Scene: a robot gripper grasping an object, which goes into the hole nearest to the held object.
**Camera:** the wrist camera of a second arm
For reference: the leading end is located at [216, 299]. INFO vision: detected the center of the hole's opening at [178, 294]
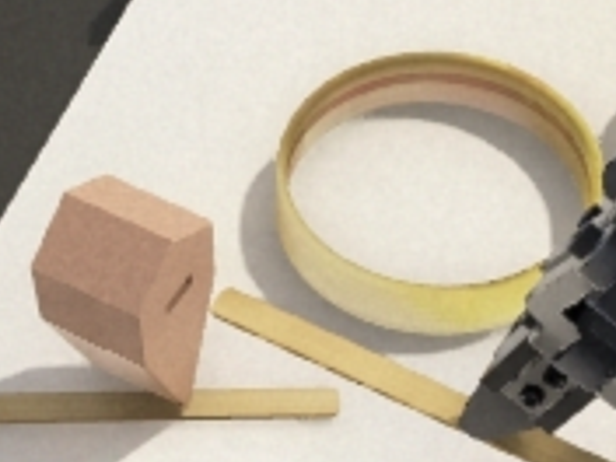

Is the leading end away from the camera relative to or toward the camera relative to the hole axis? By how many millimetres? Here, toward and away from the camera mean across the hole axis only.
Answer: Can't tell exactly from this view: probably between 13 mm toward and 2 mm toward. A closer look or another angle would help.

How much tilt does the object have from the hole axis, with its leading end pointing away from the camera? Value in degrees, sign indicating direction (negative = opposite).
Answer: 0

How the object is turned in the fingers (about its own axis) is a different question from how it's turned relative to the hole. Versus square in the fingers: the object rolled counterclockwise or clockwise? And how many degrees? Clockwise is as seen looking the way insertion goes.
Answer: Unclear from this view: probably between 12° clockwise and 31° counterclockwise. I'd look again from closer, or from another side.

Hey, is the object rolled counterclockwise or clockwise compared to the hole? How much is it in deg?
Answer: Hard to tell from this view: somewhere between 13° clockwise and 30° counterclockwise. I'd look again from closer, or from another side.
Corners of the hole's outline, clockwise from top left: [190, 273], [191, 284], [166, 316], [165, 305]
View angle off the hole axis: 68°
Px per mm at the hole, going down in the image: 4.0
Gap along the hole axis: 12 mm
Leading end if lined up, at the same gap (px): [217, 312]
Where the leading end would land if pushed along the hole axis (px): [177, 281]
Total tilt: 0°
